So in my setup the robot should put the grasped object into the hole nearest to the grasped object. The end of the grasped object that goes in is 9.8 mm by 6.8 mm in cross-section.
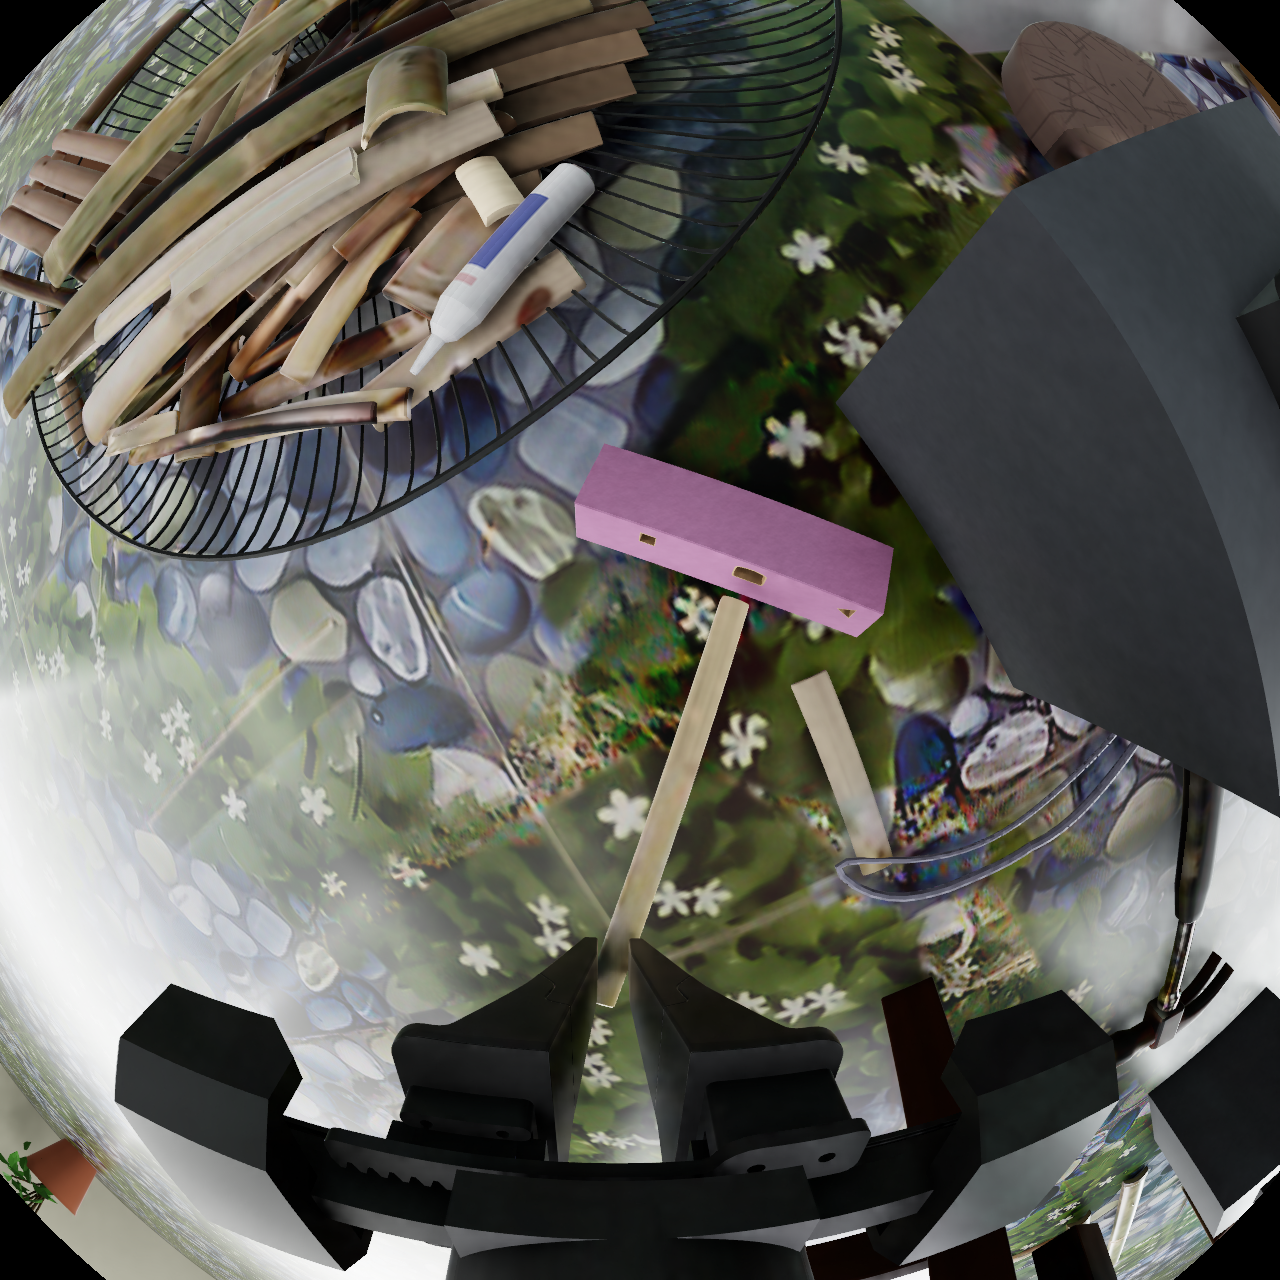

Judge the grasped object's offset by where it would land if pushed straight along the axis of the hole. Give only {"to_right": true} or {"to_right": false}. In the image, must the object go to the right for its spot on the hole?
{"to_right": true}

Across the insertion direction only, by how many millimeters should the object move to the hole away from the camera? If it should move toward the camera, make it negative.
-6 mm

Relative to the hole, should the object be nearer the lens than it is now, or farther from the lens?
Nearer
